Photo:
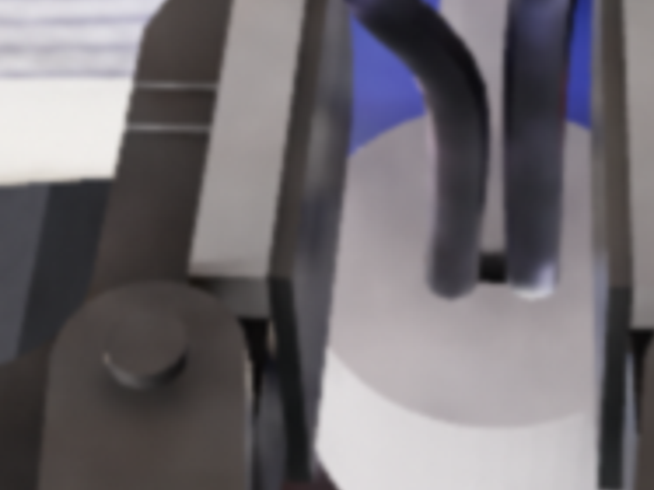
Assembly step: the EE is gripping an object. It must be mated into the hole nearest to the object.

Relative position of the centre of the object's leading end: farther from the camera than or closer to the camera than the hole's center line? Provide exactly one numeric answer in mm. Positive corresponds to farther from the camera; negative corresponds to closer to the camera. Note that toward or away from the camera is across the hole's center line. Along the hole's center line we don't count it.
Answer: -8.4
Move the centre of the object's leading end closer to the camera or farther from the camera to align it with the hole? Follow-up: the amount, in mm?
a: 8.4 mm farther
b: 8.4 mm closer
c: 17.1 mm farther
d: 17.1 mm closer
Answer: a
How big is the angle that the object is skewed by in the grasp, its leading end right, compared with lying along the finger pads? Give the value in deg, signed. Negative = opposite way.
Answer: -2
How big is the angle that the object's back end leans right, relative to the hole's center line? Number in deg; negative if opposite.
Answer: 0
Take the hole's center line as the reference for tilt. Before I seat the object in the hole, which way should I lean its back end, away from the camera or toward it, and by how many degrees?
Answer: Away from the camera, by 2 degrees.
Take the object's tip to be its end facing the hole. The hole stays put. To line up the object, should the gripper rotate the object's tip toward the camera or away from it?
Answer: Rotate the tip 2° toward the camera.
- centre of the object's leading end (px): (491, 288)
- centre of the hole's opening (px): (492, 259)
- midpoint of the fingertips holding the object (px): (466, 66)
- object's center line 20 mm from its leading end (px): (498, 169)
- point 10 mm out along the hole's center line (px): (495, 201)
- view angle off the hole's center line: 33°
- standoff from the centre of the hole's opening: 8.4 mm
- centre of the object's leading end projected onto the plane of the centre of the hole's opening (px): (488, 336)
